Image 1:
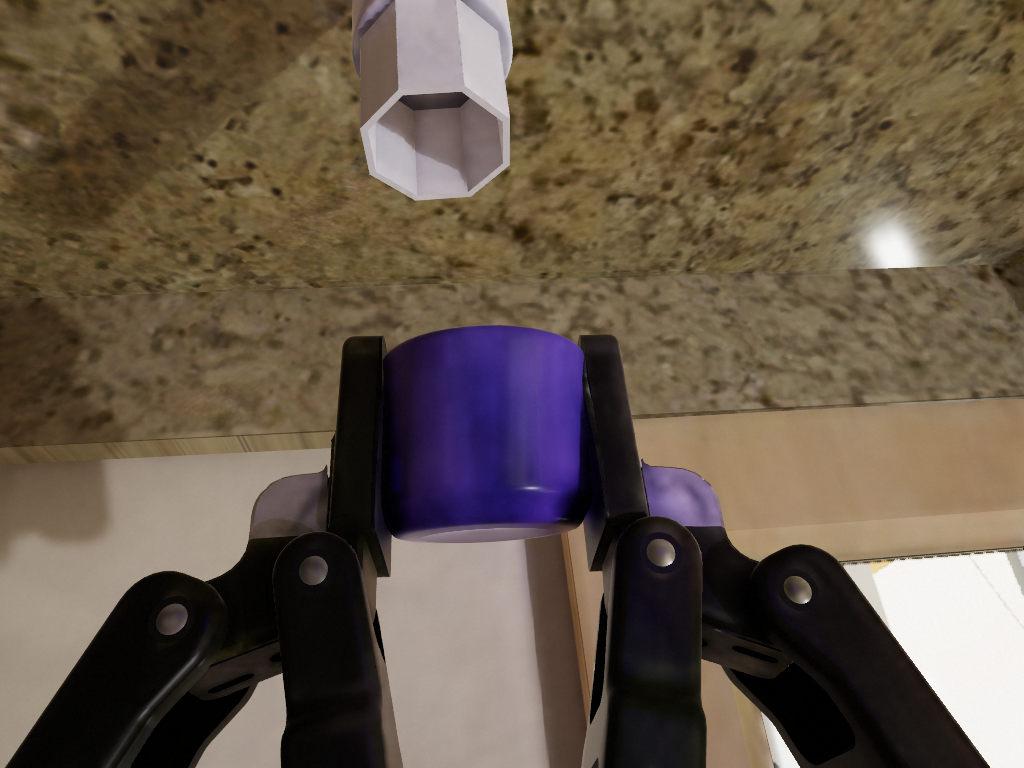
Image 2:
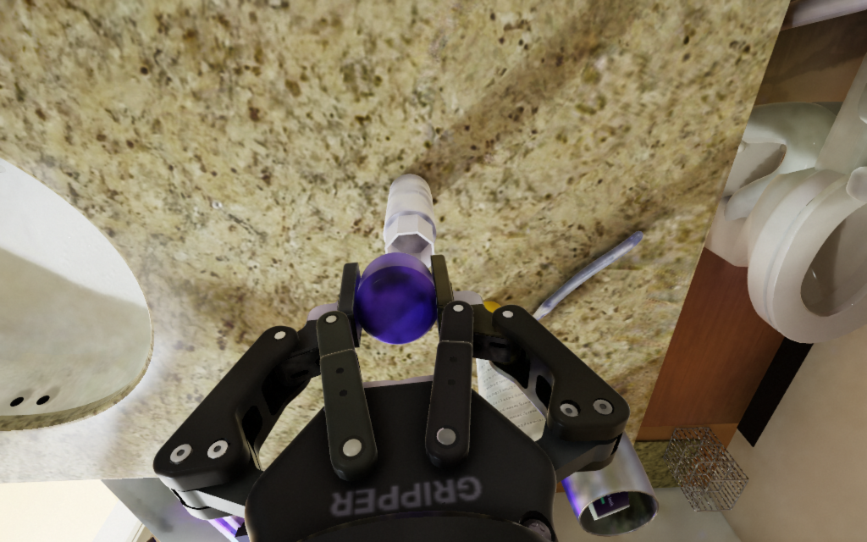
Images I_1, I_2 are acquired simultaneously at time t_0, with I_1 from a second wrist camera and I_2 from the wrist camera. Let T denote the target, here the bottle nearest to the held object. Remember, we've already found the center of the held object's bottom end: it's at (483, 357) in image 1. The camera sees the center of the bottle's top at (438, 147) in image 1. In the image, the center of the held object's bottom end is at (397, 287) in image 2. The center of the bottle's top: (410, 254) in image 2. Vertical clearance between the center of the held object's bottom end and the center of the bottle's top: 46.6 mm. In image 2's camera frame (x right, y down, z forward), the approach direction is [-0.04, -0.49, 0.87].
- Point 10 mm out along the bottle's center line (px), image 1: (440, 184)
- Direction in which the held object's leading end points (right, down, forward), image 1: [-0.05, -0.96, 0.28]
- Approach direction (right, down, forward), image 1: [-0.10, -0.86, 0.49]
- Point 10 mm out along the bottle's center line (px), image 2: (409, 262)
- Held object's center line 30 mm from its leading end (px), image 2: (395, 309)
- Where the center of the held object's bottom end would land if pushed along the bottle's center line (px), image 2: (399, 245)
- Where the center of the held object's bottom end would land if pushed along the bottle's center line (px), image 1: (466, 169)
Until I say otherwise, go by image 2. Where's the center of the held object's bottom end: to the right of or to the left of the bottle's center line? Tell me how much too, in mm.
Left, 6.3 mm
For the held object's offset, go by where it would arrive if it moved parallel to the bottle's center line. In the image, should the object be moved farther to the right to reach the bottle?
Yes
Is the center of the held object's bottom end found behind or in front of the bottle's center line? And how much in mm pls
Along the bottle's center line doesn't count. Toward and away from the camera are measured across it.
In front, 5.5 mm
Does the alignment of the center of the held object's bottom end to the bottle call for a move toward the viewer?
No
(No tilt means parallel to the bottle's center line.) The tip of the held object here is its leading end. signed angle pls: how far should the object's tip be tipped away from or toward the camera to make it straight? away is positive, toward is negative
-14°
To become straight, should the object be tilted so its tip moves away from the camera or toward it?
It should be tilted so its tip moves toward the camera.
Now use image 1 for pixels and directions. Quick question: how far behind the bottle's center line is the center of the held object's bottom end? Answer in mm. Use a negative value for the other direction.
6.3
